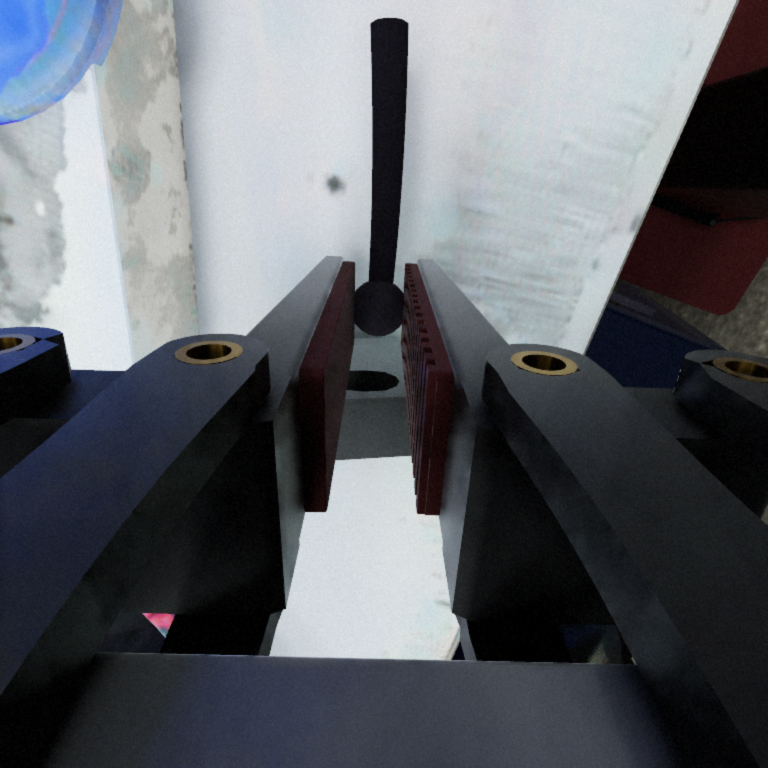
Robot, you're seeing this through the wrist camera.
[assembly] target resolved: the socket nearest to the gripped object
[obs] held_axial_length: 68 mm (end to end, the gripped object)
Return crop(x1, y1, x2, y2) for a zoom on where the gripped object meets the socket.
crop(170, 30, 580, 440)
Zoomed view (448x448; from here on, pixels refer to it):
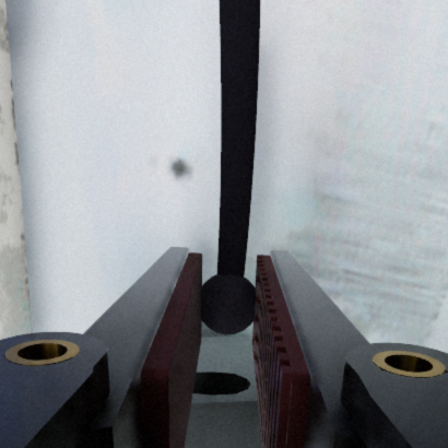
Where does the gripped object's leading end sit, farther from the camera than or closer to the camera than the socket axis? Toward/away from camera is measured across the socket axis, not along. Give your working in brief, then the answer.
Leading end at x=227, y=334, socket at x=212, y=382
Gap along the axis ≈ 13.3 mm
Pushed straight in, it lands at x=226, y=386
Its miss has a component of 3.3 px closer to the camera
Scale that way ≈ 1.54 px/mm
Offset = 3.3 / 1.54 = 2.1 mm
So: closer
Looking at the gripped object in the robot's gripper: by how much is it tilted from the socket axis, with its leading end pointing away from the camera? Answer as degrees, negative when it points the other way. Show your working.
If it were straight, the gripped object would be seen about 73° from end-on
It's seen about 75° from end-on
Its rear end leans 75 - 73 = 2° farther from the camera, so its leading end points closer to the camera
So: -2
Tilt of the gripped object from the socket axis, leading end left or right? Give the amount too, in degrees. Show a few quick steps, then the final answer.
Leading end at x=227, y=334
50 mm back along its center line: x=233, y=95
If it were straight, that would be at x=232, y=94
The difference has a component of 0.8 px right
At about 4.96 px/mm, that's 0.8 / 4.96 = 0.2 mm
Its rear end leans asin(0.2 / 50) = 0° that way
So: 0°
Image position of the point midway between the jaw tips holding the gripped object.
x=228, y=302
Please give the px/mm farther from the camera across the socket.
1.5
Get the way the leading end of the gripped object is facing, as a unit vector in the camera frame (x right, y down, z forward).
[-0.03, 0.93, 0.35]
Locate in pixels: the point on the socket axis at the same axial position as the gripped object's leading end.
x=212, y=331
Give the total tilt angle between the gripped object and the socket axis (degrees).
2°
